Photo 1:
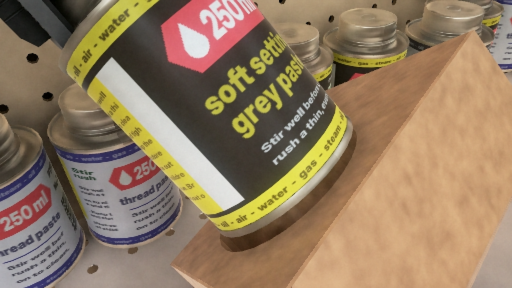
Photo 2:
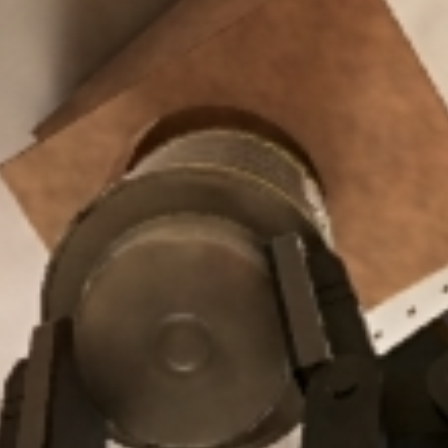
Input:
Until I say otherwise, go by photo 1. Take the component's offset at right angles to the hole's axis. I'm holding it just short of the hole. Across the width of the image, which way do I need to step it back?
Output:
To the left.
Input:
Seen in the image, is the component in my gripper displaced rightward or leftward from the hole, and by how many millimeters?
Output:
Rightward, 2 mm
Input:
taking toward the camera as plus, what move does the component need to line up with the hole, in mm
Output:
-5 mm
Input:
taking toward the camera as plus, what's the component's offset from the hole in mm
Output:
+5 mm
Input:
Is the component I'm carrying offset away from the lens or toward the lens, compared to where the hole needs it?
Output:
It's offset toward the lens.
